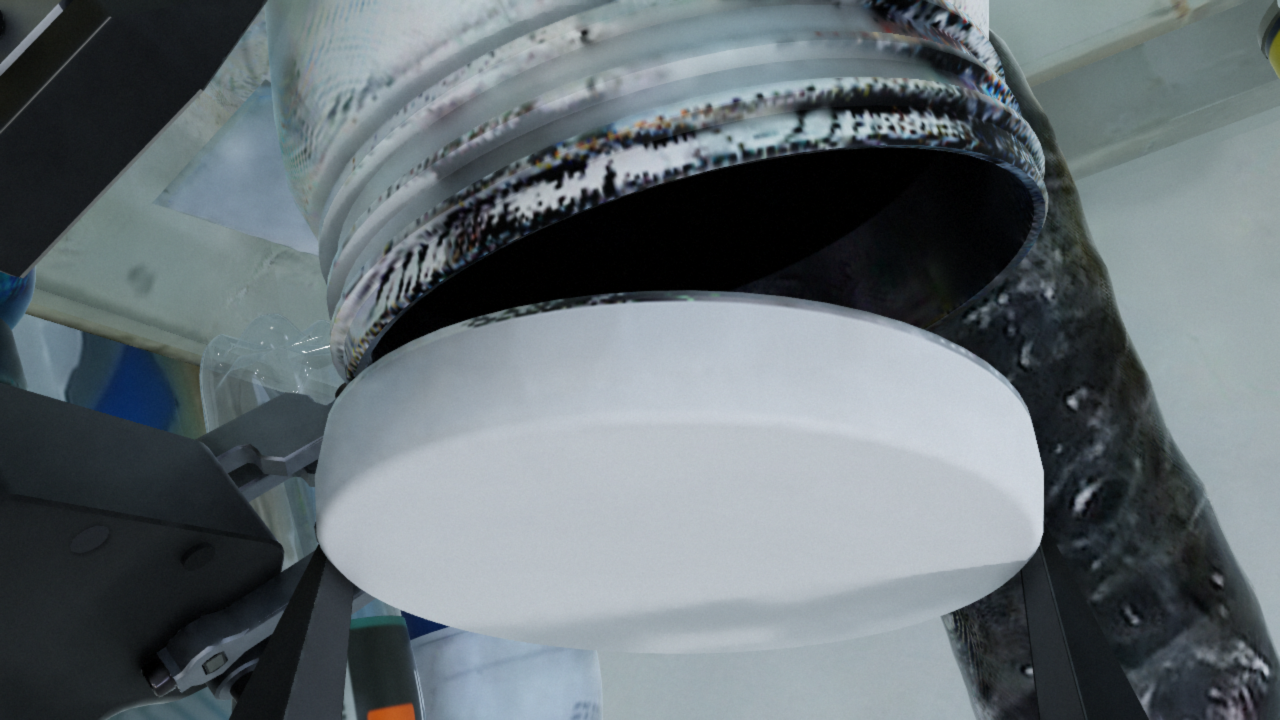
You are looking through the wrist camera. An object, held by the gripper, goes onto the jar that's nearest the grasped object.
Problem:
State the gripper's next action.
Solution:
Swing the object's back end 13° right and 12° to the far side, pivoting on its leading end. Move the object 7.9 mm right and 10.5 mm to the near side. Then guide it straight on.
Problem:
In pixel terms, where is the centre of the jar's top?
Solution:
(701, 335)
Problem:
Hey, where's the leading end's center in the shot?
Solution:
(675, 475)
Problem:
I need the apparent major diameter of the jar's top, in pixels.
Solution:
734 px
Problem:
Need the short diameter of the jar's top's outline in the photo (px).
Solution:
248 px
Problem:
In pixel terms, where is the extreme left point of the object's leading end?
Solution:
(353, 493)
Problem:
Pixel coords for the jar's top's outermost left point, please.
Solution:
(369, 427)
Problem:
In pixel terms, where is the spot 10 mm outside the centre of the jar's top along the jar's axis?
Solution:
(723, 411)
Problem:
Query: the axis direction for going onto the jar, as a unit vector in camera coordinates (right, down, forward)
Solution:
[-0.24, -0.92, 0.31]
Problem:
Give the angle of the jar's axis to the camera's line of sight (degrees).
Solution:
71°
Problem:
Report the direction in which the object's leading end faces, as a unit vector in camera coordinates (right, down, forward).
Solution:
[0.01, -0.87, 0.49]
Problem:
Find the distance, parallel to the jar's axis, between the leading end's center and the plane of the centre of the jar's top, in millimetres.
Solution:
13.8 mm
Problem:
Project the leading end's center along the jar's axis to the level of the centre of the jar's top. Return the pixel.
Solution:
(648, 376)
